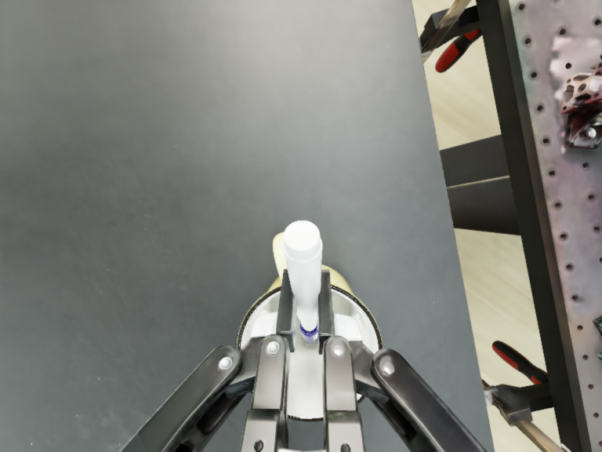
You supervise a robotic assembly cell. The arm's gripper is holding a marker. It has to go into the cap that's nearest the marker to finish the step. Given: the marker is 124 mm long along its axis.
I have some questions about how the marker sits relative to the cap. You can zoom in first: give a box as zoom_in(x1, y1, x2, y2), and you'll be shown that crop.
zoom_in(260, 290, 360, 390)
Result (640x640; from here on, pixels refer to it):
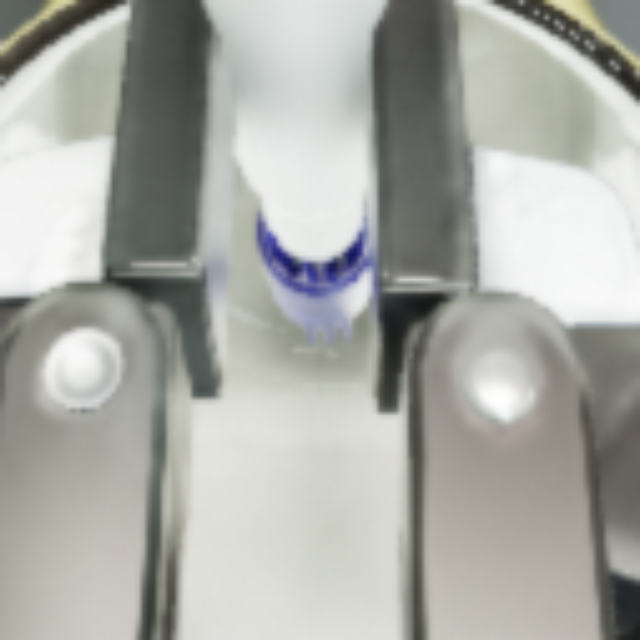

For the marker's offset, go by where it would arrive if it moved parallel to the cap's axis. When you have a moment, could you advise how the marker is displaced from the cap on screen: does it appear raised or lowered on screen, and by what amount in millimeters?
Lowered, 1.9 mm

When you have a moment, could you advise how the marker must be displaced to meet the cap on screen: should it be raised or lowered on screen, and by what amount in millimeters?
Raised, 1.9 mm

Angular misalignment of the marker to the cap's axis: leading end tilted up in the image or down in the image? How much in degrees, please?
1° up

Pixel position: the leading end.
[314, 207]

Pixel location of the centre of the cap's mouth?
[317, 230]

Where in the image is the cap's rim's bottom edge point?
[318, 285]

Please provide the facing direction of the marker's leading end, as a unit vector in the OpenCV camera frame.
[0.05, 0.58, 0.81]

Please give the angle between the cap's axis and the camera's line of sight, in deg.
13

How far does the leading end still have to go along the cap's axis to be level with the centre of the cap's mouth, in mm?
Hard to tell from nearly end-on: about 8 to 30 mm. A side view would help.

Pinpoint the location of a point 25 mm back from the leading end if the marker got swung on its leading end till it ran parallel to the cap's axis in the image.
[308, 146]

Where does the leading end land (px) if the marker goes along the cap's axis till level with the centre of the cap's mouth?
[318, 245]
